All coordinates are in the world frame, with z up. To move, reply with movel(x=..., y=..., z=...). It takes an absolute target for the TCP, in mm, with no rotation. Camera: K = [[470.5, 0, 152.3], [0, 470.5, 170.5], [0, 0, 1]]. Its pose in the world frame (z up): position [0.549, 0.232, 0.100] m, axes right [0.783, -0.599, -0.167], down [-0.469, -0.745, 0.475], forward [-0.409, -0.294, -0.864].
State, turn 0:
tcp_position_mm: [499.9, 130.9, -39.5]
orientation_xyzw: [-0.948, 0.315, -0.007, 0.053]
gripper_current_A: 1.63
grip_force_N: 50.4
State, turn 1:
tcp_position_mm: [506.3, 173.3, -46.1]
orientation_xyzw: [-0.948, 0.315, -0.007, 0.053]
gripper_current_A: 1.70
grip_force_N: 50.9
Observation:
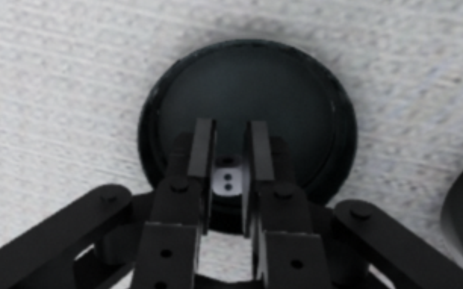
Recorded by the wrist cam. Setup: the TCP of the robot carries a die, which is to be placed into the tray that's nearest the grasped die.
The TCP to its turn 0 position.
movel(x=499.9, y=130.9, z=-39.5)
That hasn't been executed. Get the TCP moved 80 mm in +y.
movel(x=506.3, y=253.3, z=-46.1)
